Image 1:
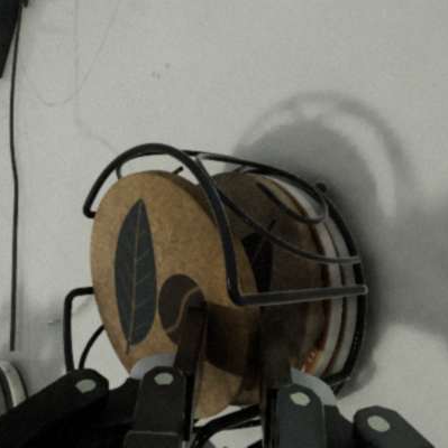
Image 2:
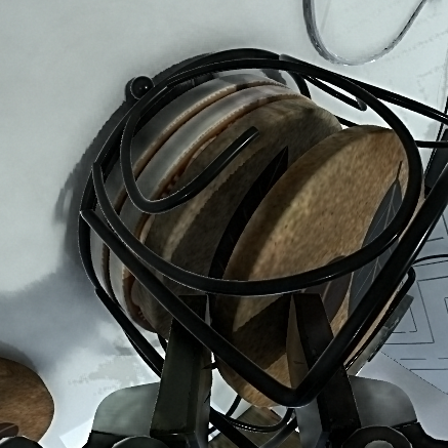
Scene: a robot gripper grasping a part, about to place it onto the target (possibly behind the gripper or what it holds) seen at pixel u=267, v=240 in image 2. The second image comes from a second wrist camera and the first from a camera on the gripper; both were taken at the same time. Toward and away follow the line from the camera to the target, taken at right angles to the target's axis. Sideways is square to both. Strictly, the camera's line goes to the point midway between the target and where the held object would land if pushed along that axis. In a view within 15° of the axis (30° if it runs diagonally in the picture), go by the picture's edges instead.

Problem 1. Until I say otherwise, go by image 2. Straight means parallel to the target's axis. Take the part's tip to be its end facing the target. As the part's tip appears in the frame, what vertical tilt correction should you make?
Tip tilted up

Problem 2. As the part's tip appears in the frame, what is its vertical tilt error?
Tip tilted down

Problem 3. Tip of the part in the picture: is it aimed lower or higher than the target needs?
lower

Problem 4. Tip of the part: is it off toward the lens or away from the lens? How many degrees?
Away from the lens, 15.9°

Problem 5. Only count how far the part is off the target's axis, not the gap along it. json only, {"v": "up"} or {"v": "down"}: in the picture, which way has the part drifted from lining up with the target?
{"v": "up"}
